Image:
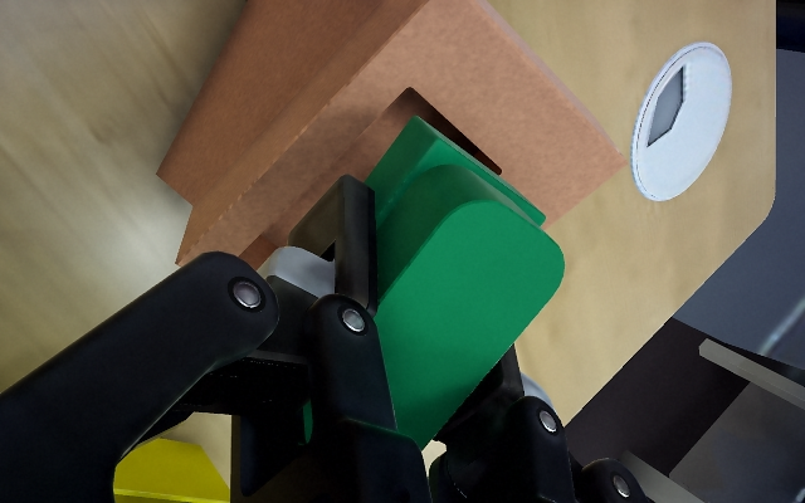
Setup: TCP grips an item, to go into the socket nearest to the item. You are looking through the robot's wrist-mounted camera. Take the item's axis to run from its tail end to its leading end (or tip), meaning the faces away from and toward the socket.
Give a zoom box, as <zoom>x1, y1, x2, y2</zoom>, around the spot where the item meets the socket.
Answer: <zoom>240, 0, 730, 490</zoom>
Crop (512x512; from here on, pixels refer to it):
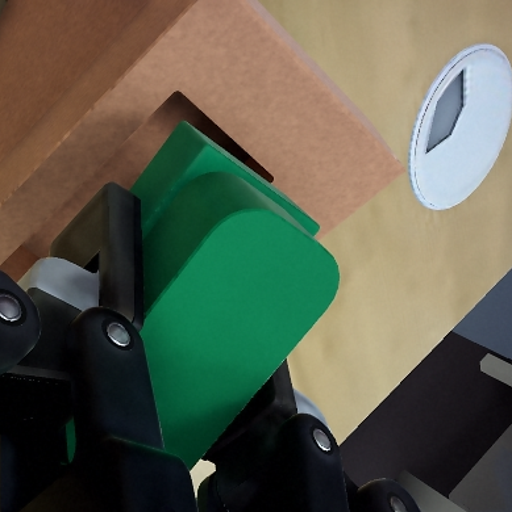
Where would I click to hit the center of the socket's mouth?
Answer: (131, 225)
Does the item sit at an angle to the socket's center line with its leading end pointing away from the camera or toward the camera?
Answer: away
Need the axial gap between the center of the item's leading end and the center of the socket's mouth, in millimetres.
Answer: 19.4
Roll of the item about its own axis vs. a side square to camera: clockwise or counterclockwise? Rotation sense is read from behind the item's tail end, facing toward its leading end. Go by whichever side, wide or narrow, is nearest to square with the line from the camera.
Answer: counterclockwise
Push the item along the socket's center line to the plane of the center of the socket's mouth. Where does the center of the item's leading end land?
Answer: (146, 225)
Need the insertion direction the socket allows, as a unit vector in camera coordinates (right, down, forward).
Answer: [-0.08, -0.58, 0.81]
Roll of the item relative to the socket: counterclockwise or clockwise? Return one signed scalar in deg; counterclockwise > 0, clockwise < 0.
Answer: 5
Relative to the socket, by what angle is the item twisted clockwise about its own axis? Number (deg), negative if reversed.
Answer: -5
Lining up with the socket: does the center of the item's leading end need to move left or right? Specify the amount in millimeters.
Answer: 3.4 mm left
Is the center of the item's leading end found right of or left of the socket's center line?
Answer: right
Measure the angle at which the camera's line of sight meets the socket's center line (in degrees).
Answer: 33
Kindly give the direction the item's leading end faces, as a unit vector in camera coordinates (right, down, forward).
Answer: [-0.22, -0.41, 0.88]
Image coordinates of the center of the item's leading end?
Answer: (150, 272)
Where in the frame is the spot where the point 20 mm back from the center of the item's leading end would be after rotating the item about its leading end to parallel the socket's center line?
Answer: (156, 330)
